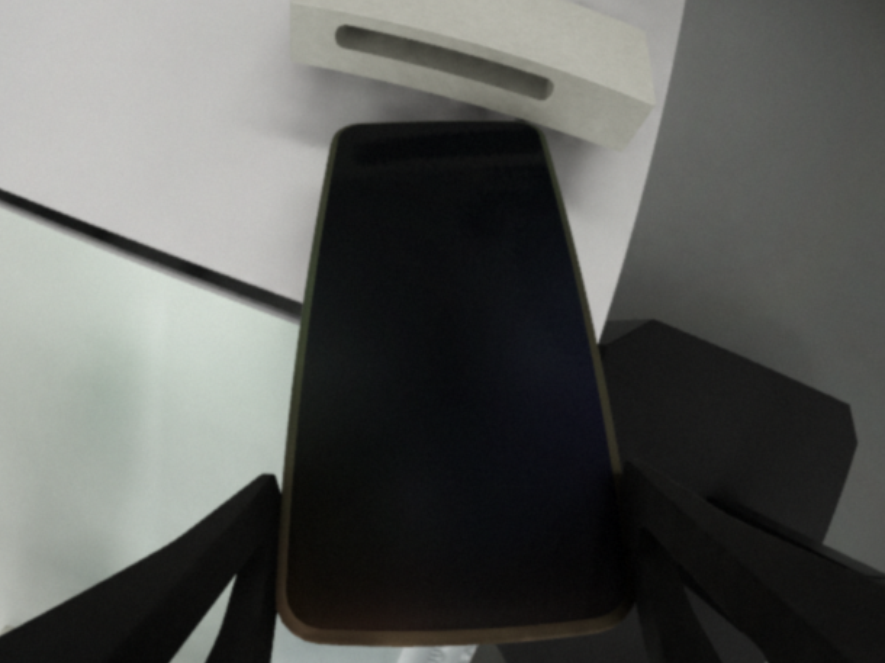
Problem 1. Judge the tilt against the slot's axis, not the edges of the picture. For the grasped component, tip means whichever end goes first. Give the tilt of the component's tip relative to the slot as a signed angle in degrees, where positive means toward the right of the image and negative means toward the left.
-10°

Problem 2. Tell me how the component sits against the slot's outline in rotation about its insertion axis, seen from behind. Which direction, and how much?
Counterclockwise, 12 degrees

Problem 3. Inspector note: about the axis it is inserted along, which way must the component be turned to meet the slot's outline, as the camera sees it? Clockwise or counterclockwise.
clockwise

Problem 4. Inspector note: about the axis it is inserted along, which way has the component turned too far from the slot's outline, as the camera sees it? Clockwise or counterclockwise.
counterclockwise

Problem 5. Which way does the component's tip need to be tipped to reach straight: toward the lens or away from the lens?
Toward the lens, by 11°.

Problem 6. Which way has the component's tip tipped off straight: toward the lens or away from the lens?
Away from the lens, by 11°.

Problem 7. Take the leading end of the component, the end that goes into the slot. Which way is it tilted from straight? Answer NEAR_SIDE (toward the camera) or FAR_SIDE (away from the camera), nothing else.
FAR_SIDE

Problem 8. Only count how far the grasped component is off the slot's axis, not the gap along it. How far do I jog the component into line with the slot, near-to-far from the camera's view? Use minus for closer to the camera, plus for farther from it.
-21.9 mm
